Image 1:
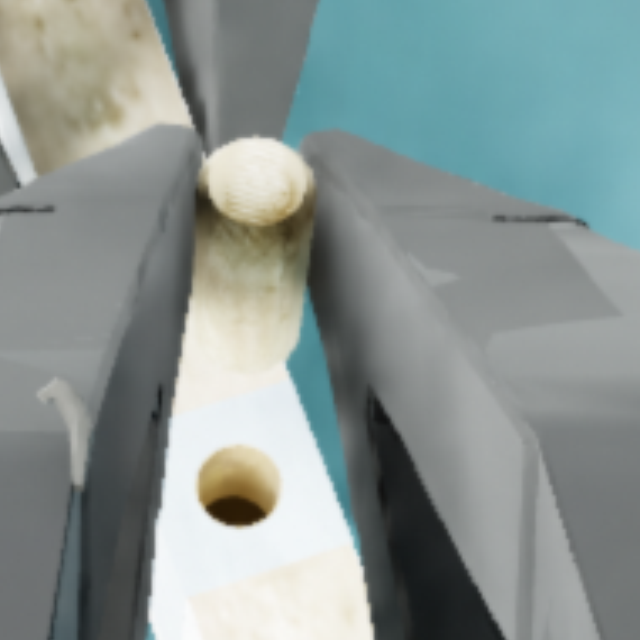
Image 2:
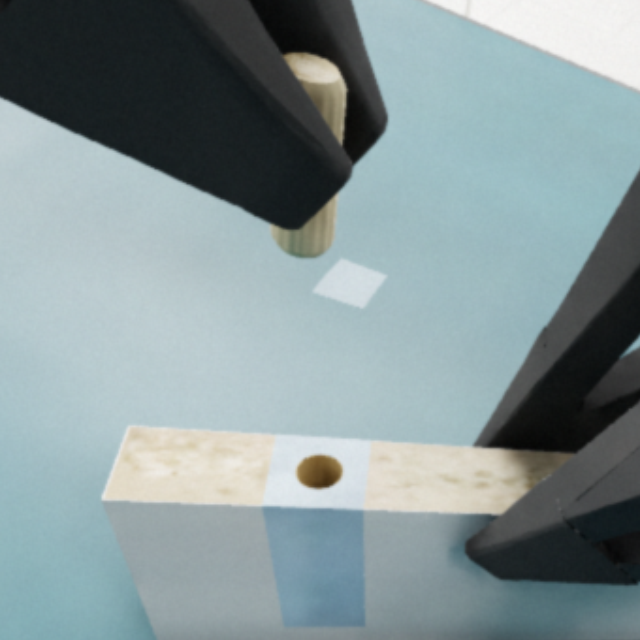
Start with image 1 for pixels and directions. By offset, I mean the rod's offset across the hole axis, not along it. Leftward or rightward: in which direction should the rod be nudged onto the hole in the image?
Rightward
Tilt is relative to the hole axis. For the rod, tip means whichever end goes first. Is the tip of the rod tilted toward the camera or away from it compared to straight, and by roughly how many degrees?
Toward the camera, 4°
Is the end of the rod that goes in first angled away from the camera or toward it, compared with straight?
toward
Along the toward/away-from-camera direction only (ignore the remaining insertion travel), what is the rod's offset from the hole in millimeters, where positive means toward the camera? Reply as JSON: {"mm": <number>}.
{"mm": 2.4}
